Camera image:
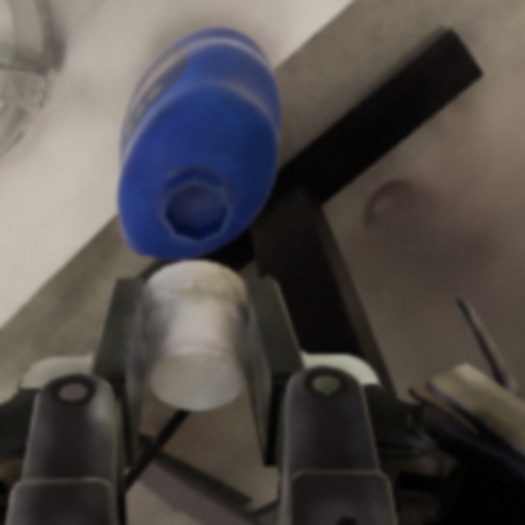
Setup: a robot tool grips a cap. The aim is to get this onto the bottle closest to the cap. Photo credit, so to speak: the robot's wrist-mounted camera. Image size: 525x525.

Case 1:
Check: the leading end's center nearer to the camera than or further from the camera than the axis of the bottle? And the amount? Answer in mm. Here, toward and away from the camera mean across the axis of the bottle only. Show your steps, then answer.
Leading end at (195,302), bottle at (196,213)
Gap along the axis ≈ 32.1 mm
Pushed straight on, it lands at (196,232)
Its miss has a component of 19.0 px further from the camera
Scale that way ≈ 3.31 px/mm
Offset = 19.0 / 3.31 = 5.7 mm
Final answer: Further, 5.7 mm
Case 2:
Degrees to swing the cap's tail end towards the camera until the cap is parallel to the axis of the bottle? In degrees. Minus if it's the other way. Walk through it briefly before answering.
If it were straight, the cap would be seen about 36° from end-on
It's seen about 43° from end-on
Its tail end leans 43 - 36 = 7° further from the camera, so its leading end points nearer to the camera
Final answer: 7
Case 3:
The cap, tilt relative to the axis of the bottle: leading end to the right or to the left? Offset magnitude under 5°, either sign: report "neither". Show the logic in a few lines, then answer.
Leading end at (195,302)
20 mm back along its center line: (196,370)
If it were straight, that would be at (194,362)
The difference has a component of 1.8 px to the right
At about 5.08 px/mm, that's 1.8 / 5.08 = 0.4 mm
Its tail end leans asin(0.4 / 20) = 1° that way, so its leading end points to the left
Final answer: neither
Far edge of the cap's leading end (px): (194,340)
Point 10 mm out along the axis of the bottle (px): (195,231)
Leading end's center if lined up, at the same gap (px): (194,281)
